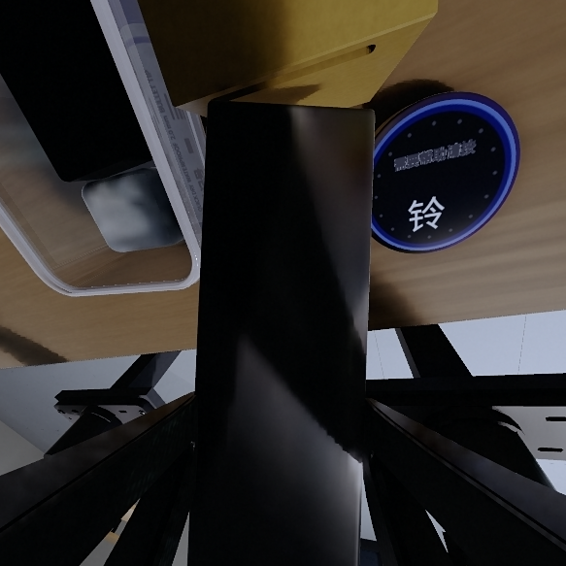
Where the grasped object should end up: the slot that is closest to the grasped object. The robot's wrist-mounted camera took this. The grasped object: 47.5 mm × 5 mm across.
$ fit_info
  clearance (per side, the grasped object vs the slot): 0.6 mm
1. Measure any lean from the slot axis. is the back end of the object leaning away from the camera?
no

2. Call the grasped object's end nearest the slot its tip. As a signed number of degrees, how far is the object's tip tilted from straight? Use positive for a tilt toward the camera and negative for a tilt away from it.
-27°

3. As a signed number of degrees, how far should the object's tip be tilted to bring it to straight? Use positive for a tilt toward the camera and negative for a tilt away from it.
+27°

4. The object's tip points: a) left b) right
b

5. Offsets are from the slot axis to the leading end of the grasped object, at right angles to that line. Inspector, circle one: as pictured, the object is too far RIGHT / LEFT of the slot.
Right

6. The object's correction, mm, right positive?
-0.6 mm

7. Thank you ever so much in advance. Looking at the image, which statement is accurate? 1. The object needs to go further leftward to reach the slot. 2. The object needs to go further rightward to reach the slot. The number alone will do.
1

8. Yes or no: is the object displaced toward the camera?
Yes

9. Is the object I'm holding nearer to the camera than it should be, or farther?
It's nearer than it should be.

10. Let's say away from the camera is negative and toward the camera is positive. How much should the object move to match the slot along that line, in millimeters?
-4.9 mm

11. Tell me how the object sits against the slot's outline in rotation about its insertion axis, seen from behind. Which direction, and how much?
Clockwise, 15 degrees

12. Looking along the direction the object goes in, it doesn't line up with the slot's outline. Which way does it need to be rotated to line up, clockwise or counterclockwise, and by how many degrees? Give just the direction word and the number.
counterclockwise 15

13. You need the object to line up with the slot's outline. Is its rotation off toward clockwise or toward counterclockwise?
It's off toward clockwise.
